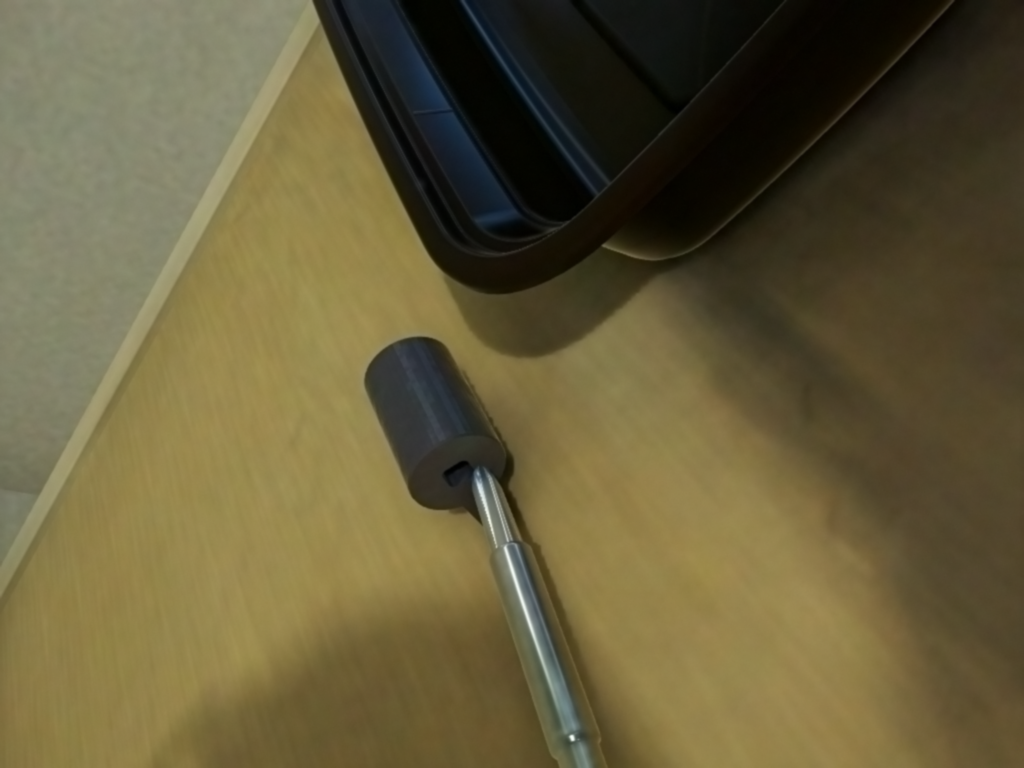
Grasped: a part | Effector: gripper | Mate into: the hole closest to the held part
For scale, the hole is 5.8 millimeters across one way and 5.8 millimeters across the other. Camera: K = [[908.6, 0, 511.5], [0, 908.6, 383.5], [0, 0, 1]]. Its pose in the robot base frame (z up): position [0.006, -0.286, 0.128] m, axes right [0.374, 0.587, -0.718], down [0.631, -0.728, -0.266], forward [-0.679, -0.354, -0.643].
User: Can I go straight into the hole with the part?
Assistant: No. Swing the part's tail end 6° right and 2° to the far side, pivoting on its leading end. Turn it 4° clockwise, as seen from its tail end. Shift the part 4.2 mm left and 2.4 mm to the far side. Then slide it straight in.
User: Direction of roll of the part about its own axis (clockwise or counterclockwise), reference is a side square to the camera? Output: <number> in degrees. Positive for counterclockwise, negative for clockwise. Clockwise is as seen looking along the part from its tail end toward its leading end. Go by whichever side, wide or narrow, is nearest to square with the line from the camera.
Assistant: 14
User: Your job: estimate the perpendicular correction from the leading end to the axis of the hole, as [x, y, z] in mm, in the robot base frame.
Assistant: [0.1, -4.8, 0.4]
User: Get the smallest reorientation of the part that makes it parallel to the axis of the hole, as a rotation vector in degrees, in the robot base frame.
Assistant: [0, 5, 4]
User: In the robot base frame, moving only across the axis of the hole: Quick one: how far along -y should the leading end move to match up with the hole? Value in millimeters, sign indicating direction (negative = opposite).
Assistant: 4.8
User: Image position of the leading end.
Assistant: (479, 466)
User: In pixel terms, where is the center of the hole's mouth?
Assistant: (458, 473)
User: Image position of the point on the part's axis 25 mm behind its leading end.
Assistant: (515, 570)
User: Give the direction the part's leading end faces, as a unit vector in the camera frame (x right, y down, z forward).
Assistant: [-0.27, -0.65, 0.71]
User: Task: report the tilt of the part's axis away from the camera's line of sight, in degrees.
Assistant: 49
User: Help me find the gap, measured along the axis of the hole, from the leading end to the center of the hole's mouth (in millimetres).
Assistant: 2.6
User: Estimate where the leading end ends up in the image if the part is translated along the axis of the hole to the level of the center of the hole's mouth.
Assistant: (474, 456)
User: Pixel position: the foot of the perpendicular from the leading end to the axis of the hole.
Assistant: (463, 483)
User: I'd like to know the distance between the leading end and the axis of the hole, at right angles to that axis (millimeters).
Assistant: 4.8
